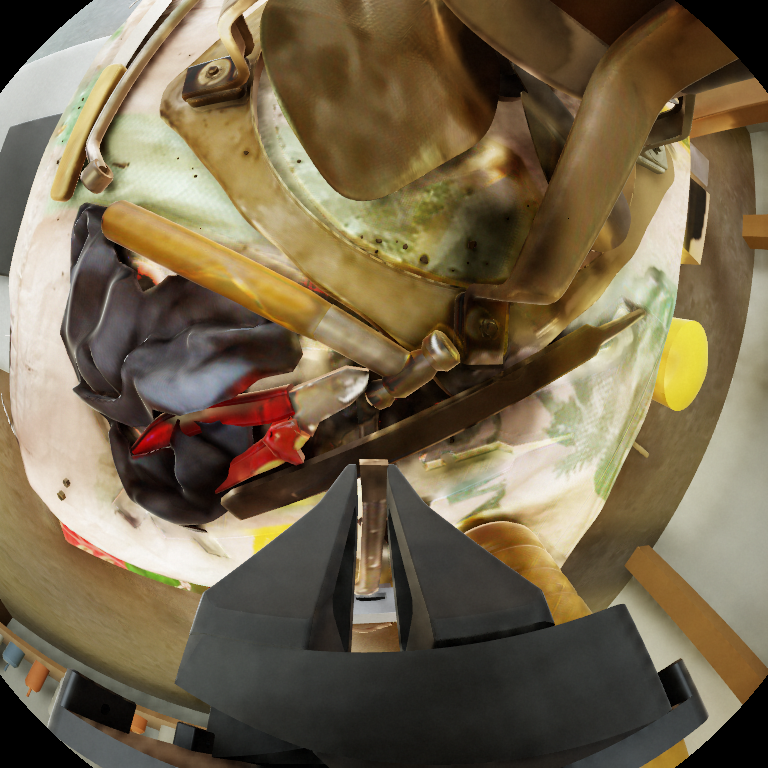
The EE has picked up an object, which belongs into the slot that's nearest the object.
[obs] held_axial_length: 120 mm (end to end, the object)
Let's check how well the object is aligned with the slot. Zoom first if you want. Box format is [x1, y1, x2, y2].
[300, 530, 400, 630]
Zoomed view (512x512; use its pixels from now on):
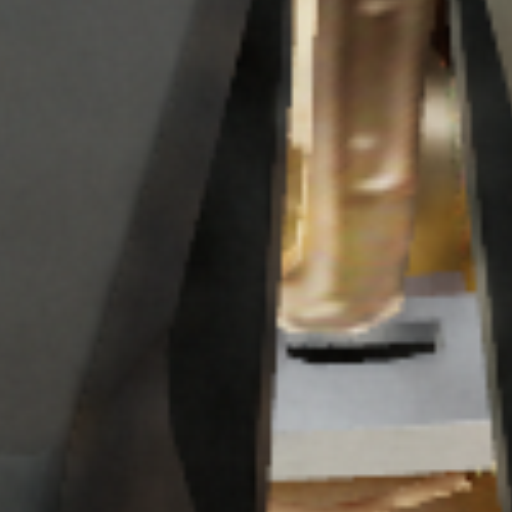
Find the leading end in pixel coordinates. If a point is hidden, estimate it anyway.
(326, 326)
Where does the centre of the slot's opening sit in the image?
(365, 342)
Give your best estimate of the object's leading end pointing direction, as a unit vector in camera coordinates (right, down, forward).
[-0.06, 0.84, 0.54]
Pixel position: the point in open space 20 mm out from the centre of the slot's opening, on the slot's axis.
(372, 299)
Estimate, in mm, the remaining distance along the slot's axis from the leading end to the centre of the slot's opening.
Can't tell exactly at this size: probably 2 to 25 mm. A closer look would settle it.
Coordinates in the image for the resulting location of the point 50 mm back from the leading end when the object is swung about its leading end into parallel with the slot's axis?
(339, 190)
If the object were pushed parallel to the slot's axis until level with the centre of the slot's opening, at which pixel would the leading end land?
(325, 341)
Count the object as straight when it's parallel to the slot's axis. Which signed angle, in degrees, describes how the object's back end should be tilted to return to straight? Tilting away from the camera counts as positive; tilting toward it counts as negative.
-5°
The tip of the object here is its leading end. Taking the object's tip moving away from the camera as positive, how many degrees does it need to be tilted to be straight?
5°
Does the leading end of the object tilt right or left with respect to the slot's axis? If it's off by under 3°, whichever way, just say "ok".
ok
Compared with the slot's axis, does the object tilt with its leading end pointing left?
No
